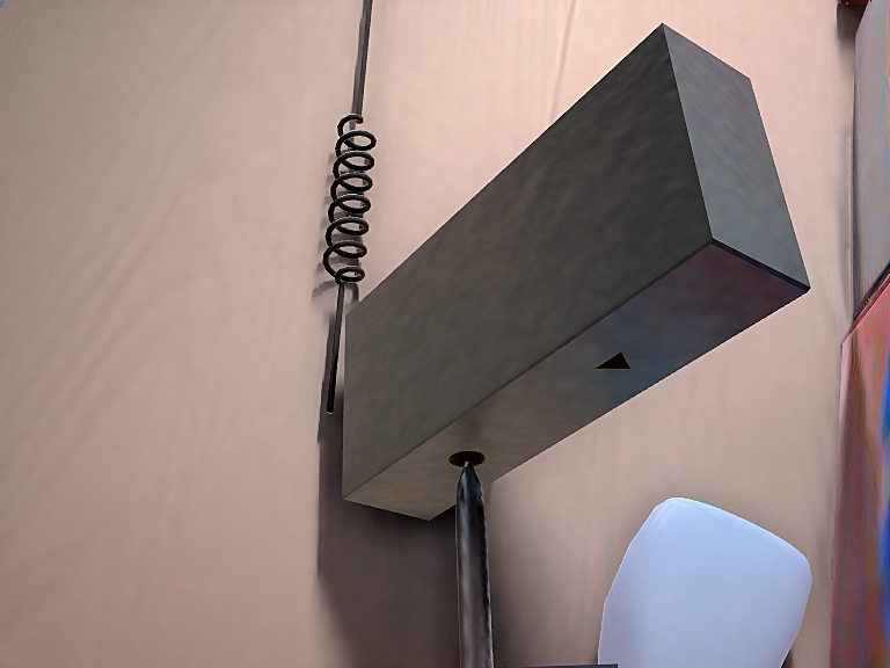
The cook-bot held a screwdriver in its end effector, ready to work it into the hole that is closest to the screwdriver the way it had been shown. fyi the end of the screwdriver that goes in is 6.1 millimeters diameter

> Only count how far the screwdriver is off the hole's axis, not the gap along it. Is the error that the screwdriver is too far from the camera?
No
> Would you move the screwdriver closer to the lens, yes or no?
No
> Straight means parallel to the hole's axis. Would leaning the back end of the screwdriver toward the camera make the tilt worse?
Yes
